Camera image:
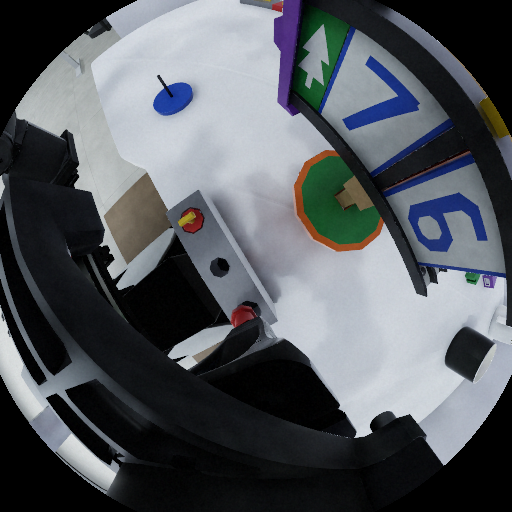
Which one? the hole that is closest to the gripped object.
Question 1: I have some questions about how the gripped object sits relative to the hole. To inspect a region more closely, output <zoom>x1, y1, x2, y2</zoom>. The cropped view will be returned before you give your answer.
<zoom>220, 280, 320, 380</zoom>
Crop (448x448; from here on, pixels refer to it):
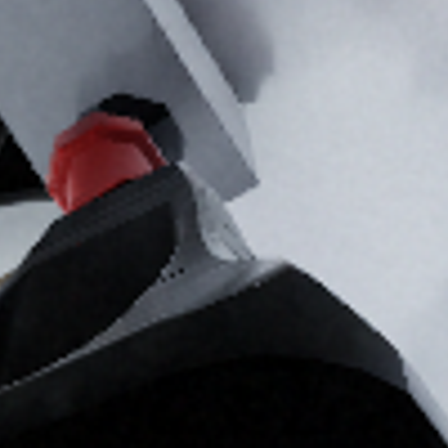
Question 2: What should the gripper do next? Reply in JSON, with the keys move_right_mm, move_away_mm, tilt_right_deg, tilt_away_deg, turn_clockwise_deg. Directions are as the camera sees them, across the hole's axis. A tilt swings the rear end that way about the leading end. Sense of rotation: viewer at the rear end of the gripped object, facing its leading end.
{"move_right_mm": 3.8, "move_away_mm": 1.7, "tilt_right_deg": -10, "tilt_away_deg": 9, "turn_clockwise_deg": 0}
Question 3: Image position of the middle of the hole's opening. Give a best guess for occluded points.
[127, 148]
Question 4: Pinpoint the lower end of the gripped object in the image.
[103, 165]
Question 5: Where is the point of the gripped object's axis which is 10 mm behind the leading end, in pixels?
[110, 182]
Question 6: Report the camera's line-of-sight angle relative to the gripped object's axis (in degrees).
18°
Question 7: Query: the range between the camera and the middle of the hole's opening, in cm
16.9 cm
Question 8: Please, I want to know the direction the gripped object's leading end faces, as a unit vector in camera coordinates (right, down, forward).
[-0.18, 0.03, 0.98]
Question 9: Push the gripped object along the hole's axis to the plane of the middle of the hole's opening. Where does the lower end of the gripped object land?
[109, 137]
